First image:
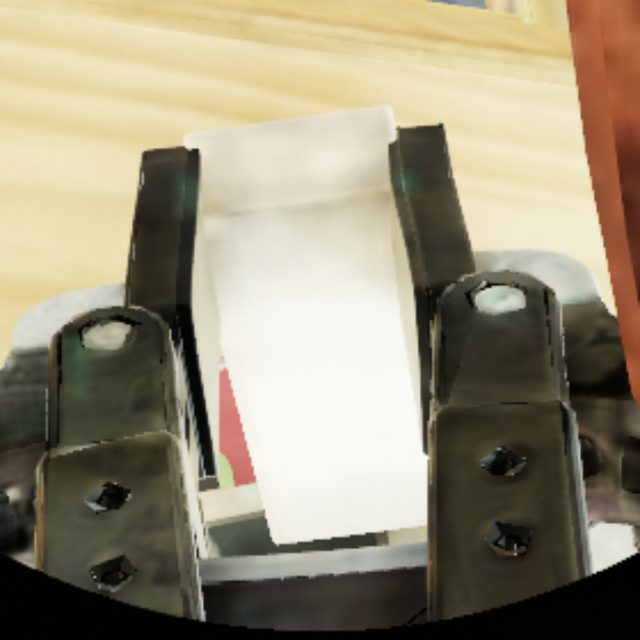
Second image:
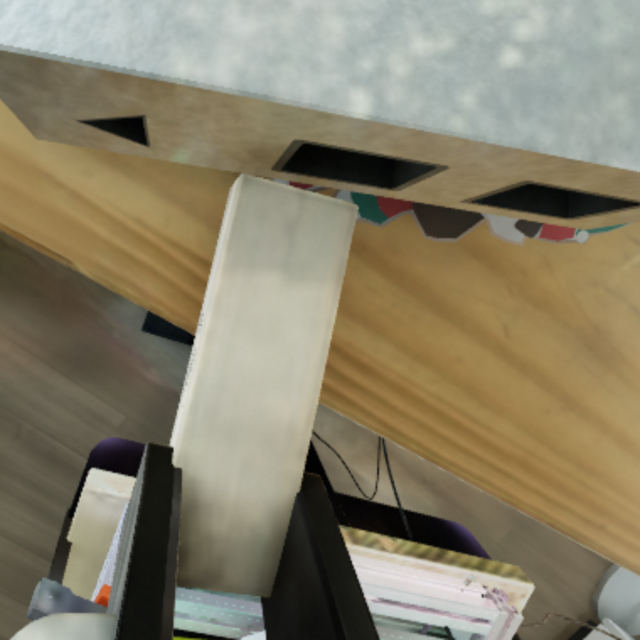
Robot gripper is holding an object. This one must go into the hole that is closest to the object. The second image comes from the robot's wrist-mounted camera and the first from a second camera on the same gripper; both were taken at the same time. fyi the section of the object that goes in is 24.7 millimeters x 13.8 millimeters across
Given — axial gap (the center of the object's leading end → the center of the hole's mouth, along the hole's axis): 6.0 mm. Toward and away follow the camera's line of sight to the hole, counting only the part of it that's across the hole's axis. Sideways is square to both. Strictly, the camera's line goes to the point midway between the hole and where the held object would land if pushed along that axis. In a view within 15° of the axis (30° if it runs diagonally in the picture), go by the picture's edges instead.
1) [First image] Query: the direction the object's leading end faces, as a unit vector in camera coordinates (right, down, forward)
[0.09, 0.54, 0.84]

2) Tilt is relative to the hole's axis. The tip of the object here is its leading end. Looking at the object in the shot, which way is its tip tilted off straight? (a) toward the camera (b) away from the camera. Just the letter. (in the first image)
a

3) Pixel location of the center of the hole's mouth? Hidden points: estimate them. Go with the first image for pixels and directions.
(292, 556)

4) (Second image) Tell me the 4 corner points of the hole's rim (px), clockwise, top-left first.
(303, 142), (438, 167), (392, 189), (279, 170)

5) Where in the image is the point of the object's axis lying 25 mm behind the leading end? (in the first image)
(334, 406)

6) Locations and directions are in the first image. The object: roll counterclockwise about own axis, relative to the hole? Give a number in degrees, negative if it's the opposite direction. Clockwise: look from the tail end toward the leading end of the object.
-1

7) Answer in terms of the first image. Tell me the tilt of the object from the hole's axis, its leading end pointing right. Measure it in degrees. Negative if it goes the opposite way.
-6

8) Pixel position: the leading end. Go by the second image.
(291, 194)

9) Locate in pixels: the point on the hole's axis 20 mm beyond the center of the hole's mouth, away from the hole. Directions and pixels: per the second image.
(345, 265)

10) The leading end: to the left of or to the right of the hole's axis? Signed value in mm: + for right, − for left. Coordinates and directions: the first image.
12

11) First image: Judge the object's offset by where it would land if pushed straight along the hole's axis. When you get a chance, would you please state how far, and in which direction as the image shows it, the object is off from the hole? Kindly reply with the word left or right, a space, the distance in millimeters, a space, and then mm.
right 12 mm

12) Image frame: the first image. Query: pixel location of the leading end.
(349, 497)

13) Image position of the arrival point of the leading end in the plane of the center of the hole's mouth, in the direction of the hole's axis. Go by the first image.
(356, 514)

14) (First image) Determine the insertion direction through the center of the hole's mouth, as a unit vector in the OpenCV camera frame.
[0.19, 0.47, 0.86]

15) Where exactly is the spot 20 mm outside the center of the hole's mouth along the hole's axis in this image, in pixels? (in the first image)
(262, 498)

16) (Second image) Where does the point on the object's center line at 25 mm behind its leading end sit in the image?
(265, 311)

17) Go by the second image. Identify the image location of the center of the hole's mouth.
(353, 168)

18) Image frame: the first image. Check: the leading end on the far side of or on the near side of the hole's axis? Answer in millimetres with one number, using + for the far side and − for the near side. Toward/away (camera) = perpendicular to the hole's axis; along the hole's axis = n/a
2

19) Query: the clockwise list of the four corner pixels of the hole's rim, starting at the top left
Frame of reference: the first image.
(204, 528), (369, 495), (382, 585), (213, 619)

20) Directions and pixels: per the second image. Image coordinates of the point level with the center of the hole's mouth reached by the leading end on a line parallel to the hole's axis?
(294, 167)

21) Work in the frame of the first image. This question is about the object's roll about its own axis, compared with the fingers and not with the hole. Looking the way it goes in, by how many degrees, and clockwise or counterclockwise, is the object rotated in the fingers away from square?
It's rotated 2° counterclockwise away from square.

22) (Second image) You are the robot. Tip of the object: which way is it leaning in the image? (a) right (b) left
a

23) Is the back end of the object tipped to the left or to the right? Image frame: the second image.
left
